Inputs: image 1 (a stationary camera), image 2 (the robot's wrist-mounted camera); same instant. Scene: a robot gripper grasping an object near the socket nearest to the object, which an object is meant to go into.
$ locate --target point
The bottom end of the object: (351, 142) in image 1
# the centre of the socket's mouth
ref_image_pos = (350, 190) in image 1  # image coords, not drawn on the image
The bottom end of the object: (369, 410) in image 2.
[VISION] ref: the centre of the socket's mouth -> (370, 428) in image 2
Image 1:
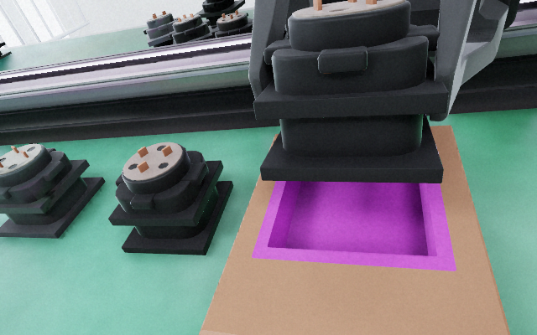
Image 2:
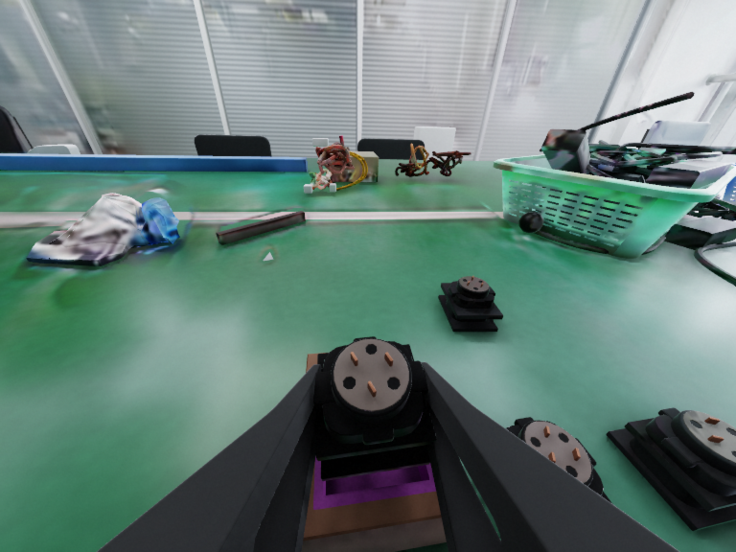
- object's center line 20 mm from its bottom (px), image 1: (348, 71)
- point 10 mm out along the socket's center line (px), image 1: (348, 166)
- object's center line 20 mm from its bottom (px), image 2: (370, 390)
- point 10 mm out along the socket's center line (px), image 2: (370, 416)
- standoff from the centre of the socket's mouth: 1.7 cm
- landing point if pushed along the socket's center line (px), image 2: (368, 431)
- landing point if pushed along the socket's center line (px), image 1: (354, 187)
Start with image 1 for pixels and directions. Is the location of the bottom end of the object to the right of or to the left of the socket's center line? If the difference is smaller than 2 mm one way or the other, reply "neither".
neither
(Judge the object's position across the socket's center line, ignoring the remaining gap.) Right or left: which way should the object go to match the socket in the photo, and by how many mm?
Left, 1 mm
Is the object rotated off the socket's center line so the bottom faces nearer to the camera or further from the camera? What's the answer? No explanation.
nearer
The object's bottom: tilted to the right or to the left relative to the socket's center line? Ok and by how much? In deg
3° left
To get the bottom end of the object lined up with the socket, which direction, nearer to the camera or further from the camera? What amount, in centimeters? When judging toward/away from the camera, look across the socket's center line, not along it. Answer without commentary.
0.1 cm nearer
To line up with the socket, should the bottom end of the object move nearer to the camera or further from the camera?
nearer
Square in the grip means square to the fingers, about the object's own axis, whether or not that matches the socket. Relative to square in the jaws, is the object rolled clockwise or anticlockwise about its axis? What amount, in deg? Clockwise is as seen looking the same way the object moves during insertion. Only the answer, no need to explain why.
6° anticlockwise
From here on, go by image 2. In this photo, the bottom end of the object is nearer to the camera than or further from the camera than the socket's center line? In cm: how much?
0.2 cm nearer
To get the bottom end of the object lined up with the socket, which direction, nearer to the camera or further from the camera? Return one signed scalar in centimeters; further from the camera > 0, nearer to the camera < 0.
0.2
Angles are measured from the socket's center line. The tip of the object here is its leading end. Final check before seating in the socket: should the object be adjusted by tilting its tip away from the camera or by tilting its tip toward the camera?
It should be adjusted by tilting its tip 10° toward the camera.
